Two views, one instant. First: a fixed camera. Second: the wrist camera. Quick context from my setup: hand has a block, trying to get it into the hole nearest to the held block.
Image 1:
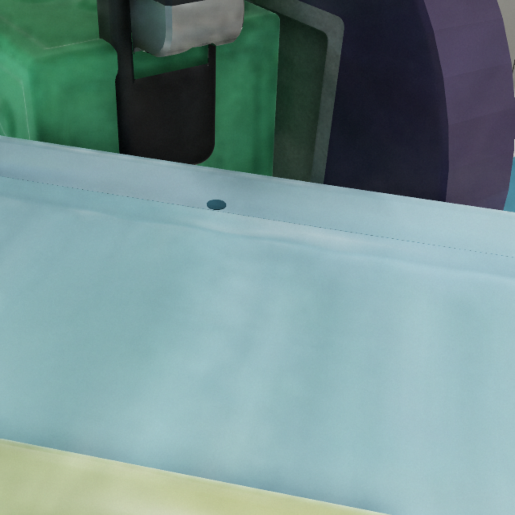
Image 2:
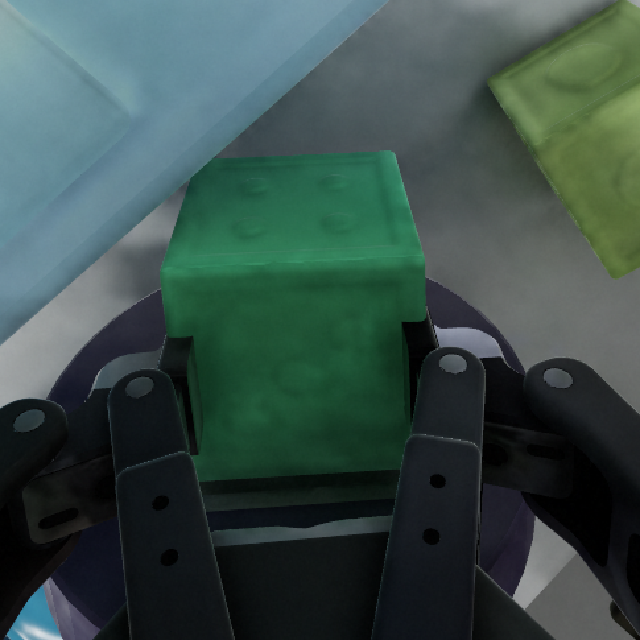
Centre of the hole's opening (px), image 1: (236, 115)
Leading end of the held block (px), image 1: (208, 95)
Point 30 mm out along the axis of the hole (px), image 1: (128, 139)
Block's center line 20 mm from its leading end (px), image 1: (135, 113)
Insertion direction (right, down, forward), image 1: [0.79, -0.27, 0.55]
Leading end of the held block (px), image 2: (306, 390)
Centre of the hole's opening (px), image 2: (286, 394)
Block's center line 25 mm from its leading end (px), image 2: (302, 306)
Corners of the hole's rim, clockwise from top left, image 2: (194, 328), (381, 316), (406, 481), (158, 498)
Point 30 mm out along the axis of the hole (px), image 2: (278, 299)
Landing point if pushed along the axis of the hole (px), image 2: (307, 404)
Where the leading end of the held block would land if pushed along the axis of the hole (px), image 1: (223, 92)

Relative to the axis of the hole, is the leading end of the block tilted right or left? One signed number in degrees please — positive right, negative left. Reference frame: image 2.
-1

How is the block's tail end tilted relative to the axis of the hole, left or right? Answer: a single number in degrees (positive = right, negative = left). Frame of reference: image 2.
1

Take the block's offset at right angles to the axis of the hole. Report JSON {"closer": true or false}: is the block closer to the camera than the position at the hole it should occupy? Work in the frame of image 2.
{"closer": true}

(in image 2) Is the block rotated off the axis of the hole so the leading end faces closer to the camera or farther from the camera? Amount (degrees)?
3 degrees closer

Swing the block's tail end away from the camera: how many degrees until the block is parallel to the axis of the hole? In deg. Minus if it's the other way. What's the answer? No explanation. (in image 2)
-3
